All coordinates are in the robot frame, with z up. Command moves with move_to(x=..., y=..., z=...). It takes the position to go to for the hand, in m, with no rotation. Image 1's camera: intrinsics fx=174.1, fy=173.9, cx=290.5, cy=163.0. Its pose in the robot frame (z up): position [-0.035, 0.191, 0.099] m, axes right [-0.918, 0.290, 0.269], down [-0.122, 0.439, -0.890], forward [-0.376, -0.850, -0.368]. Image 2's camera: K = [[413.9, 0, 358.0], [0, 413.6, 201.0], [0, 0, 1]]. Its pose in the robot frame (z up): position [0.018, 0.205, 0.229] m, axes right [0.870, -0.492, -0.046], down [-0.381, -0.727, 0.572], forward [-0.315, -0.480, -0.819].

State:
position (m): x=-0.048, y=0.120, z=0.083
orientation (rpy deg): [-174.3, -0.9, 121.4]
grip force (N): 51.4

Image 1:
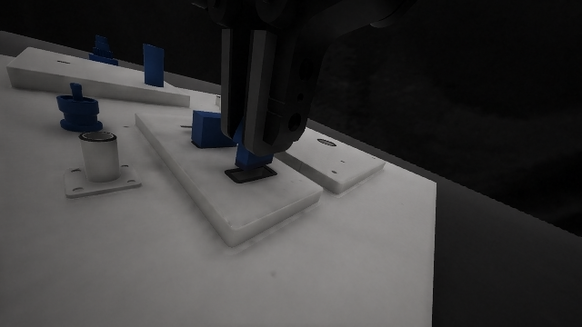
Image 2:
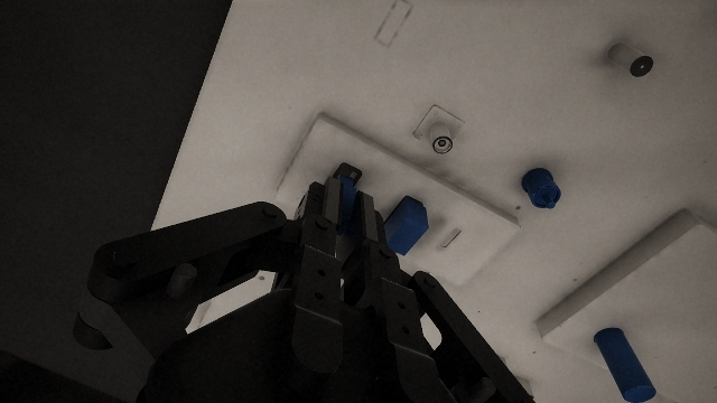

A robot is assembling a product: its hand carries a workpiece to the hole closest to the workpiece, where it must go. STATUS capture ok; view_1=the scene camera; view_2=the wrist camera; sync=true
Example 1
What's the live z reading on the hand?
0.083
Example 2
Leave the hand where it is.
move_to(x=-0.048, y=0.120, z=0.083)
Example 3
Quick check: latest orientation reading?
[-174.3, -0.9, 121.4]
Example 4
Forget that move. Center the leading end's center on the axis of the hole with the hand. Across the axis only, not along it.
move_to(x=-0.048, y=0.120, z=0.083)
